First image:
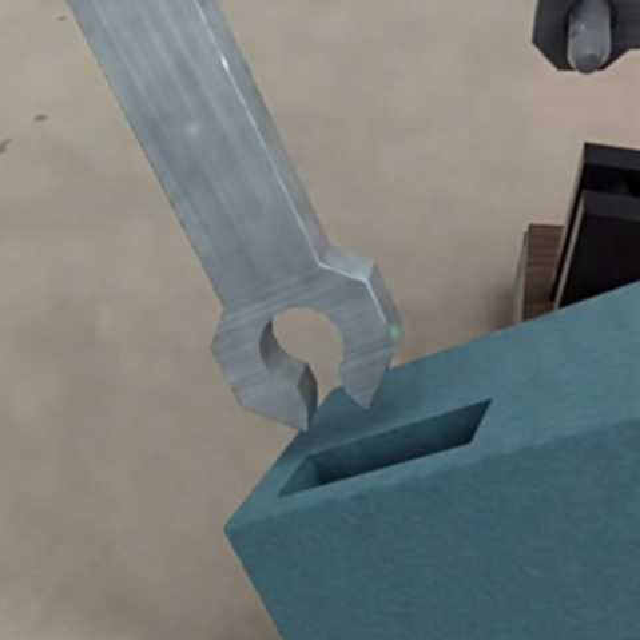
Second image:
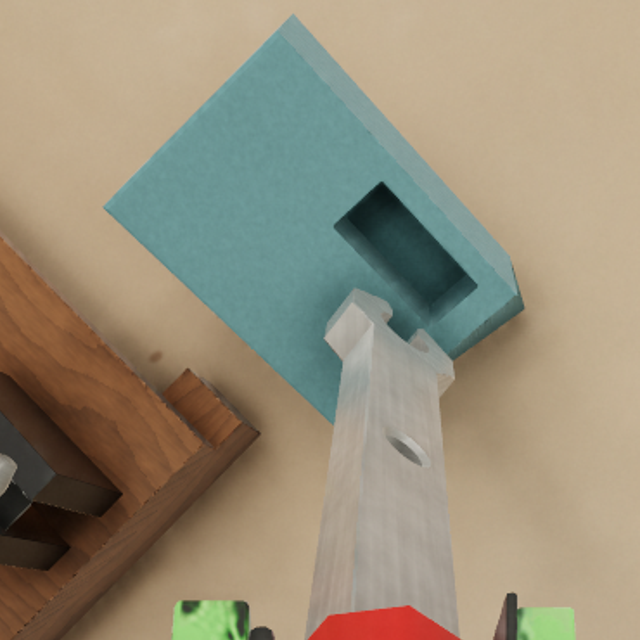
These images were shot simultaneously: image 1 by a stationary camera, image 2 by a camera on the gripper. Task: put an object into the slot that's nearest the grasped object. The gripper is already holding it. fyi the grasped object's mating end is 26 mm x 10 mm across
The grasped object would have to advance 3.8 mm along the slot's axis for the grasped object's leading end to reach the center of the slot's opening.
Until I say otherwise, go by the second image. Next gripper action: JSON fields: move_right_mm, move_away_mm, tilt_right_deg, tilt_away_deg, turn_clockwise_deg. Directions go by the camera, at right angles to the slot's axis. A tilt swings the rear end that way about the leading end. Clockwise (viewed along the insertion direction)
{"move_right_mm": 2.1, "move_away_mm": -15.9, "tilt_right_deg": -1, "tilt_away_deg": 4, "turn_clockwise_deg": 9}
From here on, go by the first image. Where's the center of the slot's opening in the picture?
(380, 450)
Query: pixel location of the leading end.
(341, 407)
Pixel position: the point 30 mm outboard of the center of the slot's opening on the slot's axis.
(289, 261)
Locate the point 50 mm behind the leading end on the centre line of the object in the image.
(195, 108)
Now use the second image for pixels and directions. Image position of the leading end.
(390, 332)
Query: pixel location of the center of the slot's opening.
(406, 256)
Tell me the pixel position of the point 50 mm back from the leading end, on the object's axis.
(389, 414)
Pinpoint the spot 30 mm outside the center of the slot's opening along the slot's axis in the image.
(403, 303)
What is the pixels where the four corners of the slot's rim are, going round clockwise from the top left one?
(331, 226), (381, 180), (479, 286), (430, 328)
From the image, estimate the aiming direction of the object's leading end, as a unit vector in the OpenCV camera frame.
[-0.08, -0.43, 0.90]
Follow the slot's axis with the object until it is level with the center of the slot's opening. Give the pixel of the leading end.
(391, 326)
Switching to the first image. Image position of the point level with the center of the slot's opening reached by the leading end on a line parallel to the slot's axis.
(351, 428)
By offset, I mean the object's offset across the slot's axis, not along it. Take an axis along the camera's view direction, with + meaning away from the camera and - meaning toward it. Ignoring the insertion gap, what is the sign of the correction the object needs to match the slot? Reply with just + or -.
-
